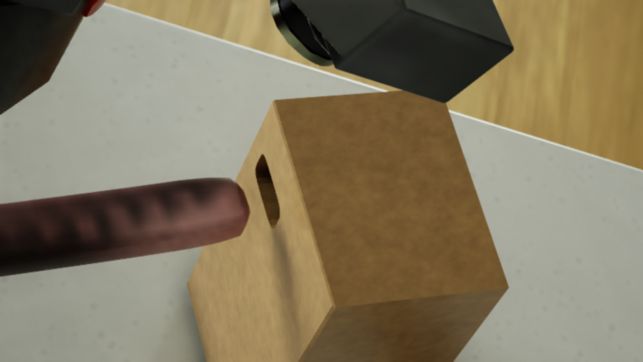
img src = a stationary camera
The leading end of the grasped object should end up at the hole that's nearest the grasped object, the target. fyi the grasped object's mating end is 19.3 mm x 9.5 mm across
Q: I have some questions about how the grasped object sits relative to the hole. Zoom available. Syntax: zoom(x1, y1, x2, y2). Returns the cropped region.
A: zoom(0, 42, 320, 362)
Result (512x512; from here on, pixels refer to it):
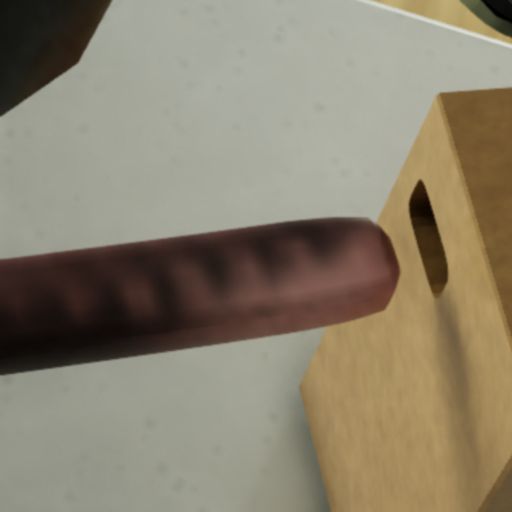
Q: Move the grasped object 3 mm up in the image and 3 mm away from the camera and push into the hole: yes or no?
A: No. Tilt the grasped object's tail end 4° up in the image, pivoting on its leading end. Then make that move, and push it straight in.
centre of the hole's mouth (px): x=428, y=239
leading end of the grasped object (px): x=391, y=259
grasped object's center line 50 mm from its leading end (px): x=114, y=308
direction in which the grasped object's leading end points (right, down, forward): [0.91, -0.16, 0.38]
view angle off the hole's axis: 70°
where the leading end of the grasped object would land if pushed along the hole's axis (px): x=435, y=255
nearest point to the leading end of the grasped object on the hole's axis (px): x=384, y=243
